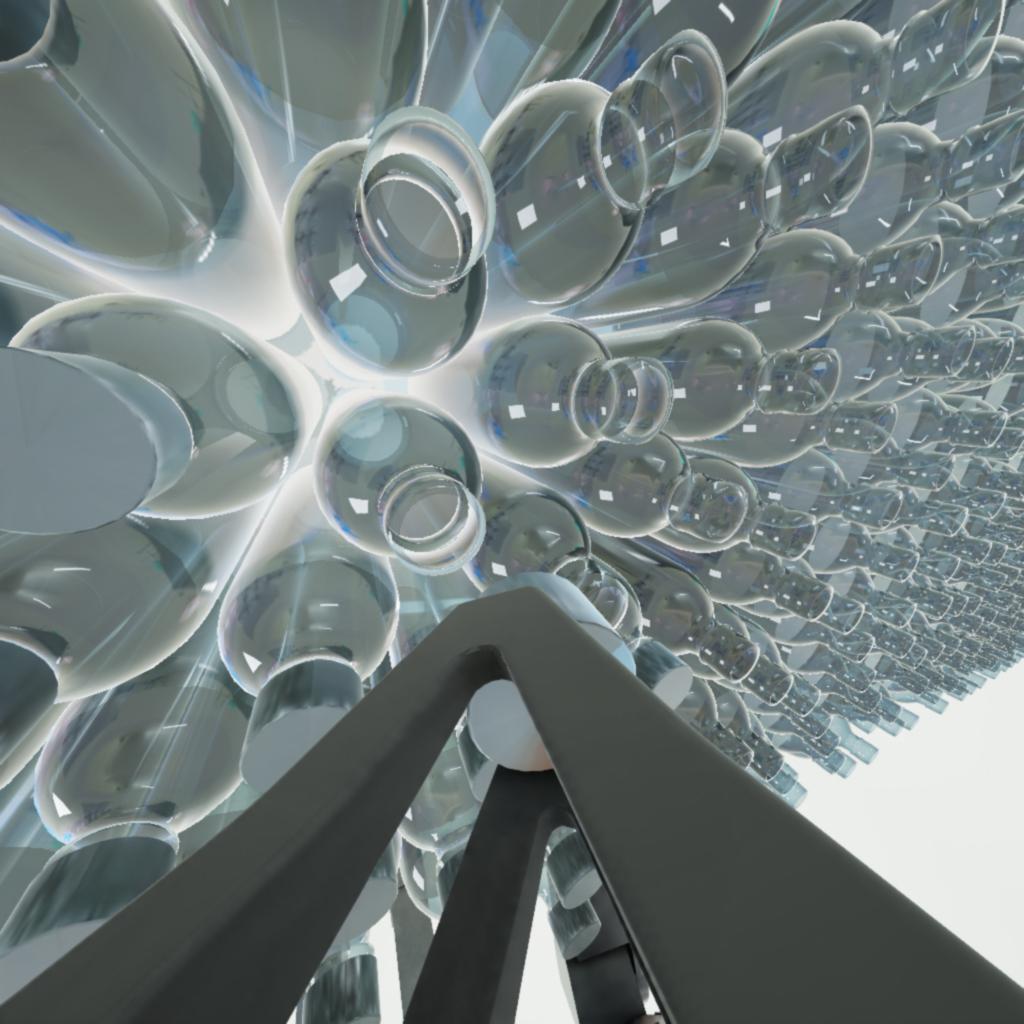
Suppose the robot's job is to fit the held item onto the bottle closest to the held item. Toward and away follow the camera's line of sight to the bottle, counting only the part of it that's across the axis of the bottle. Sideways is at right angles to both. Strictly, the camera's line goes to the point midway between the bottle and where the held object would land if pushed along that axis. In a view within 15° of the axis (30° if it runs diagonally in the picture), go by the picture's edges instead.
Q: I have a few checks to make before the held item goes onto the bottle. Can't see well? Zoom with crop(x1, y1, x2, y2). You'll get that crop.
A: crop(320, 440, 620, 740)
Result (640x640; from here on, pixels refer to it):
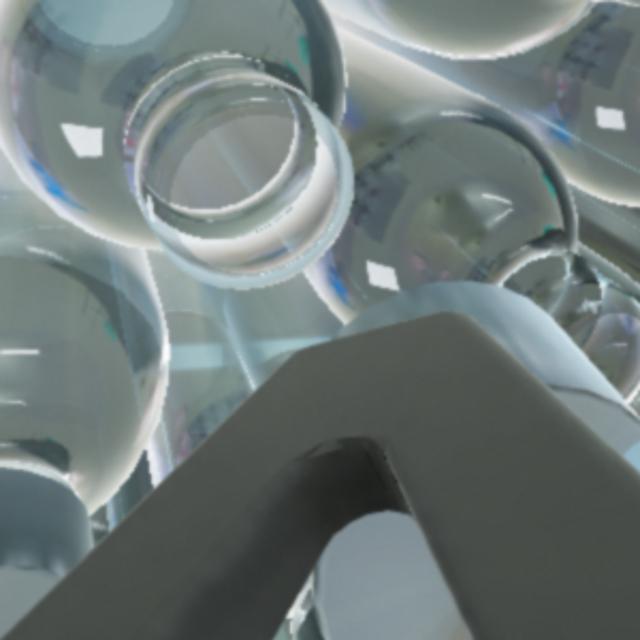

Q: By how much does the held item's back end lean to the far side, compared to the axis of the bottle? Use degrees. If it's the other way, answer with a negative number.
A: -8

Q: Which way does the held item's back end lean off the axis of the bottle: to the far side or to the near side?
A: Near side

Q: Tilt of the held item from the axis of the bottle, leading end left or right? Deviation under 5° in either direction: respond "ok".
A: Right

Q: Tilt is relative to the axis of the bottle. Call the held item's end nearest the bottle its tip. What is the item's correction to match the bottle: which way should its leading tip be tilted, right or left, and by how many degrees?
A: Left, 8 degrees

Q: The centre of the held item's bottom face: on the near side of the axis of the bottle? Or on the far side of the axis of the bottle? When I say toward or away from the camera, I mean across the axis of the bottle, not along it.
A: Far side

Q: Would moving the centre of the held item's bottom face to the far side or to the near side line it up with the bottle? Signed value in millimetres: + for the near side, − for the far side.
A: 15

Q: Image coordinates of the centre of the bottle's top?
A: (257, 196)

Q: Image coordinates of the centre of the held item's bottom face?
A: (440, 417)

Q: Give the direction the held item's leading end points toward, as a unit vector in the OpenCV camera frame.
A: [-0.25, -0.28, 0.93]

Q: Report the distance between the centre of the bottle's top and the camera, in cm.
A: 8.9 cm

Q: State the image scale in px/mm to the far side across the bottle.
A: 7.7

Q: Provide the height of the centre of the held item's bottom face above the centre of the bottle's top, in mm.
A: 30 mm

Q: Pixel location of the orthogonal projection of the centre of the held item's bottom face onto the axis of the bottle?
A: (349, 328)

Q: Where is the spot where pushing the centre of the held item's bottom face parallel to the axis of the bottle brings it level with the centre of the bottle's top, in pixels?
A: (330, 272)
